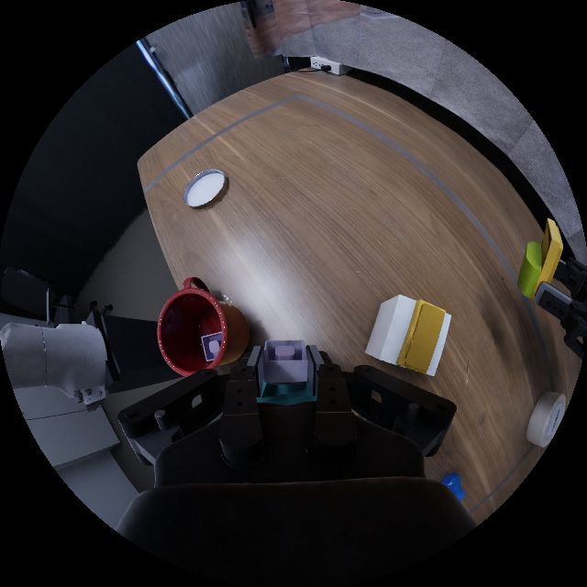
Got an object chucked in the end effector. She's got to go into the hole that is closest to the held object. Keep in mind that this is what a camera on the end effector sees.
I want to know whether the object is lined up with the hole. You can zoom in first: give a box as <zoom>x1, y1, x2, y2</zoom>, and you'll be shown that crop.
<zoom>220, 320, 330, 430</zoom>
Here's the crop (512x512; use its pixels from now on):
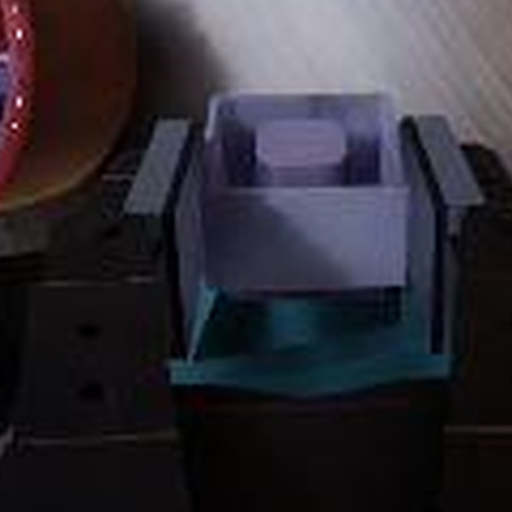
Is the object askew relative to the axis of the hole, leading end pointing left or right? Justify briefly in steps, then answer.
Leading end at (305, 253)
20 mm back along its center line: (302, 158)
If it were straight, that would be at (272, 153)
The difference has a component of 26.7 px right
At about 5.97 px/mm, that's 26.7 / 5.97 = 4.5 mm
Its rear end leans asin(4.5 / 20) = 13° that way, so its leading end points left
=> Left
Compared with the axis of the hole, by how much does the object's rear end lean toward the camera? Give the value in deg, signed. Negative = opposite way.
13
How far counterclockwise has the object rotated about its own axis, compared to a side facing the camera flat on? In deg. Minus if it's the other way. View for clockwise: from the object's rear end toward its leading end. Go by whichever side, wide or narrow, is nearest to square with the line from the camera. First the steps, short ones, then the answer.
Across its leading end, its midline runs from (229, 254) to (381, 250)
Square to the camera, that would run from (229, 254) to (381, 250)
So it's rolled about 0°
=> 0
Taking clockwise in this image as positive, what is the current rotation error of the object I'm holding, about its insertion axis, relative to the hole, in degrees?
-5°
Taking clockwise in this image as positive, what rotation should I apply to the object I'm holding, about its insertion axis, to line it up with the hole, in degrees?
+5°
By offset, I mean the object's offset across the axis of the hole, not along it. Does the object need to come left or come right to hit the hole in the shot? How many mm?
Left, 2.4 mm
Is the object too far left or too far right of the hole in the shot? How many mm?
Right, 2.4 mm
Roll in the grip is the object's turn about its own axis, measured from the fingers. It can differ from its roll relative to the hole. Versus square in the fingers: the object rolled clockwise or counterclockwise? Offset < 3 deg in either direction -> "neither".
neither
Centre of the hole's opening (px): (303, 291)
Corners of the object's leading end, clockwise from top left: (232, 212), (375, 208), (388, 298), (225, 302)
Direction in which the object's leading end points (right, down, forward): [0.01, 0.97, 0.25]
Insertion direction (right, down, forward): [0.27, 0.96, 0.08]
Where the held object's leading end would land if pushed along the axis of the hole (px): (317, 287)
